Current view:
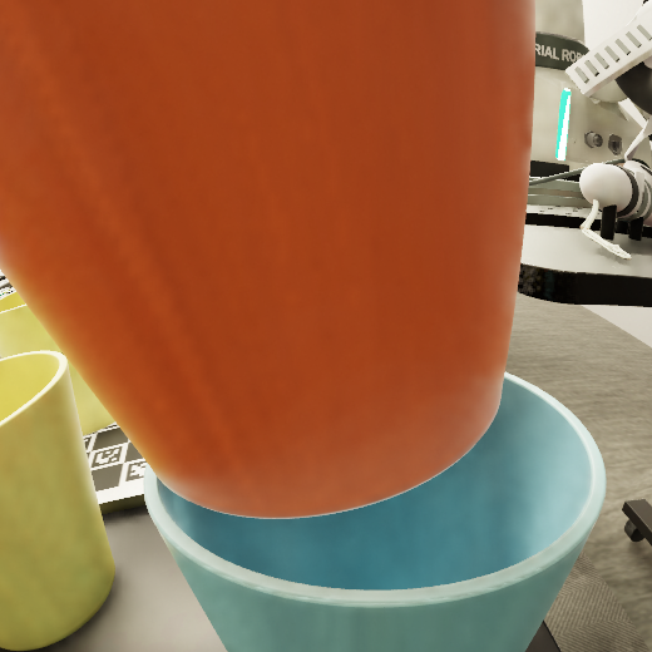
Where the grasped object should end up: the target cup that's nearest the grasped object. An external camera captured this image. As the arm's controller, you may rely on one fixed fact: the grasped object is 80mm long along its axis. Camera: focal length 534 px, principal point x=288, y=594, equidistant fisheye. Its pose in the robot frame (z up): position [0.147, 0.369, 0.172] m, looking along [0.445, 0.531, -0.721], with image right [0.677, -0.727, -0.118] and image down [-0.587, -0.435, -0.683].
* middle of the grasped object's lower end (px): x=318, y=395
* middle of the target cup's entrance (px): x=374, y=430
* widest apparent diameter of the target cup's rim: 434 px
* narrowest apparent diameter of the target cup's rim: 234 px
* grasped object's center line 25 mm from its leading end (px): x=281, y=253
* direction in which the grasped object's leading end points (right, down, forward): [0.24, 0.57, 0.79]
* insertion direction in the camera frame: [0.12, 0.68, 0.72]
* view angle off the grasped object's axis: 57 degrees
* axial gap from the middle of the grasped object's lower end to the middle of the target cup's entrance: 6.8 mm
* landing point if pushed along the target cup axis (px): x=322, y=430
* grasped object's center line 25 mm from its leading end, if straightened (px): x=302, y=244

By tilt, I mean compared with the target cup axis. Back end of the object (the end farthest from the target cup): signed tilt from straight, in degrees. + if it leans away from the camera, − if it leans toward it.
-8°

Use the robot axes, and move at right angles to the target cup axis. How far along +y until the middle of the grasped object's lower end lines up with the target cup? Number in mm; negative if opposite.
-7.2

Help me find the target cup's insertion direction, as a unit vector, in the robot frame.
[0.00, 0.00, -1.00]

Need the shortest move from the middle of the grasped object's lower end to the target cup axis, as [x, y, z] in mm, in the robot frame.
[5.0, -7.2, 0.0]

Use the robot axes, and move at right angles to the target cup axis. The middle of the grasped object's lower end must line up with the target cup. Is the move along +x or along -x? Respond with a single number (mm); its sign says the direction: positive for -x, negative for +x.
-5.0

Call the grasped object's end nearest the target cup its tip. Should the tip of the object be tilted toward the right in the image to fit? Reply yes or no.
no

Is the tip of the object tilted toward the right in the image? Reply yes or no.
yes

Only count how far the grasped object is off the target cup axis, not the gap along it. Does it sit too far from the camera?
Yes.

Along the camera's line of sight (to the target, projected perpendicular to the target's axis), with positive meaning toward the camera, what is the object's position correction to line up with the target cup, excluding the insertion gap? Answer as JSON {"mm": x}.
{"mm": 0.7}
